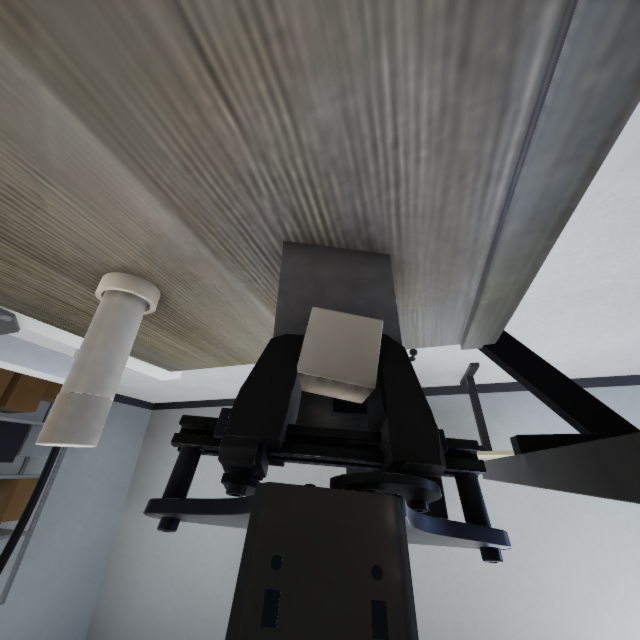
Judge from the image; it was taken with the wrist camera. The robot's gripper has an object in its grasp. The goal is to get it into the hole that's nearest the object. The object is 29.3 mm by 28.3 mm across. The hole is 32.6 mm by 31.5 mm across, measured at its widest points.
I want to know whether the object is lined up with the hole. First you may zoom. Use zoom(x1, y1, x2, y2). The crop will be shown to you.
zoom(190, 280, 400, 490)
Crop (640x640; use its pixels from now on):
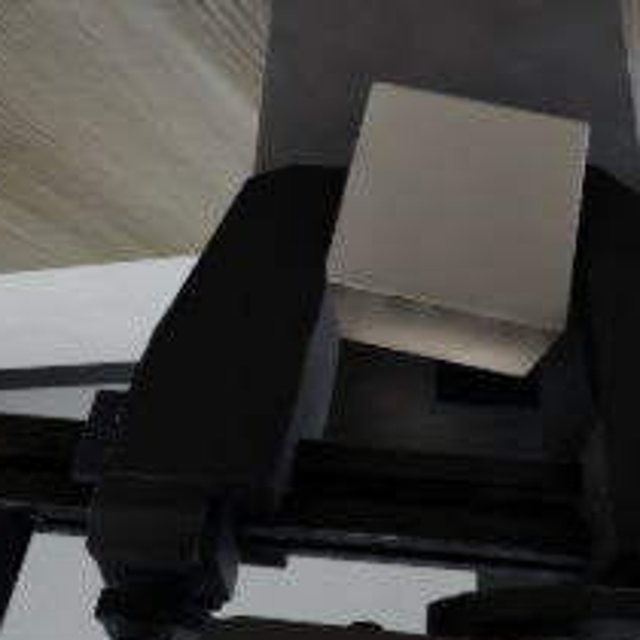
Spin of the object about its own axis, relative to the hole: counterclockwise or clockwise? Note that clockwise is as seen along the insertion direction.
clockwise
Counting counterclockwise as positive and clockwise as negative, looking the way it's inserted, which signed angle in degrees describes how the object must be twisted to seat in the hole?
11°
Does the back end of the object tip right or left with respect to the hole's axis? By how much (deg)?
7° left
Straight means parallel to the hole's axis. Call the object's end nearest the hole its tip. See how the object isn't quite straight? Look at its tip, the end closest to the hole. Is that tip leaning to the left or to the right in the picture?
Right
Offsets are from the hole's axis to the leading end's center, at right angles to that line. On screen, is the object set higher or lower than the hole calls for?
higher
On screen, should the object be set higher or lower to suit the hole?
lower
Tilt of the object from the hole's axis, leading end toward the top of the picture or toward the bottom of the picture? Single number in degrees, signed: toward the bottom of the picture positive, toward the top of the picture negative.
-2
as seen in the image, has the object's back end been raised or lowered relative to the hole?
it's been lowered.
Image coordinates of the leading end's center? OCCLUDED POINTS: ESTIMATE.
(444, 267)
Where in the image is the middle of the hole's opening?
(531, 309)
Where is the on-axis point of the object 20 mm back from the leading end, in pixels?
(456, 224)
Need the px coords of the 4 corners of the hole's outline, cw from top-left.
(434, 213), (614, 227), (635, 412), (435, 402)
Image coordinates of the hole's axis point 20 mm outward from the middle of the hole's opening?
(572, 271)
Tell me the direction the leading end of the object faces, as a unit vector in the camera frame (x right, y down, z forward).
[-0.03, 0.44, 0.90]
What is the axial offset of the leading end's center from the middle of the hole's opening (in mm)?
8.5
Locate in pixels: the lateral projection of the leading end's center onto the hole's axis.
(547, 294)
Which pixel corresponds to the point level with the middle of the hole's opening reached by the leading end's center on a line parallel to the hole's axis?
(433, 283)
